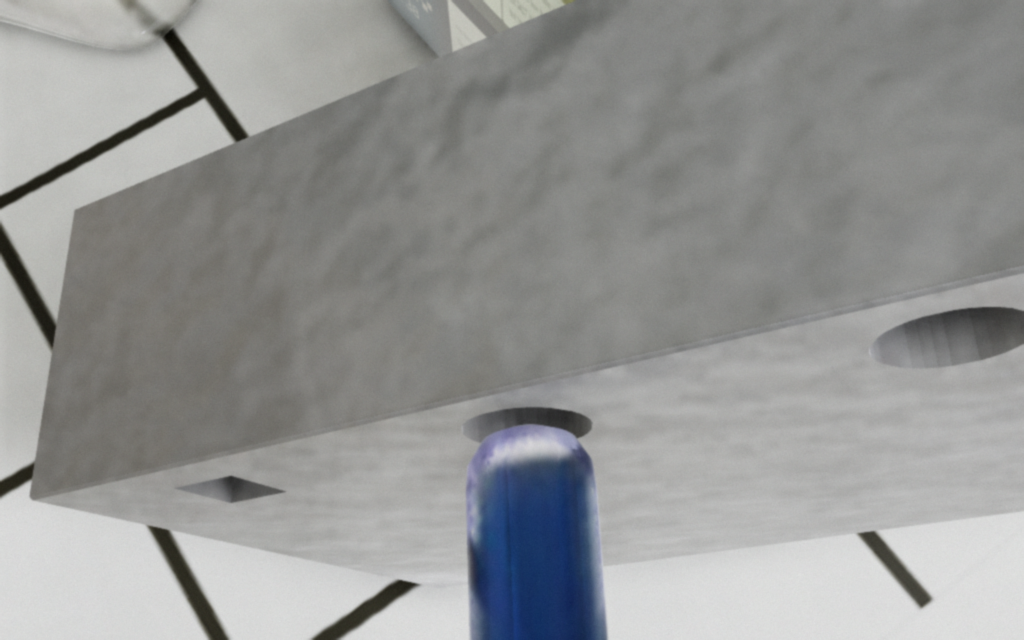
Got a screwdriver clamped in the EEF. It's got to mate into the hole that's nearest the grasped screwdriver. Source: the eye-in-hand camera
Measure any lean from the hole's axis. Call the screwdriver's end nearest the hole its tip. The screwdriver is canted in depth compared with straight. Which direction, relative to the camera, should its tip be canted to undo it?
Toward the camera
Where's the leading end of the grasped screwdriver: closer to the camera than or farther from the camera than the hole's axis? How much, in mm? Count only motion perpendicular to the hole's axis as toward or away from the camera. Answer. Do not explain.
9.2 mm closer
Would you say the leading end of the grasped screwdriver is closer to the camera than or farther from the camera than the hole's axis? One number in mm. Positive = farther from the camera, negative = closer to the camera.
-9.2
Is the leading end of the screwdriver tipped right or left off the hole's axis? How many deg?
1 deg left
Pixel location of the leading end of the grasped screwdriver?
[528, 433]
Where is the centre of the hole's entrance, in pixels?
[527, 428]
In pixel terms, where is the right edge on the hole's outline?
[593, 426]
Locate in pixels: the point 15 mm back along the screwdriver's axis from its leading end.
[535, 564]
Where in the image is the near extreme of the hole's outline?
[526, 407]
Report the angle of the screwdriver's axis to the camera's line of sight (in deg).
69
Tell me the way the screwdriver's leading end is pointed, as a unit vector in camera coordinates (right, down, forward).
[-0.04, -0.89, 0.46]
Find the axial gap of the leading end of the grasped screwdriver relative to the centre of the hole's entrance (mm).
3.5
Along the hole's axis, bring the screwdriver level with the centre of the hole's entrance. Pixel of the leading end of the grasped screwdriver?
[527, 404]
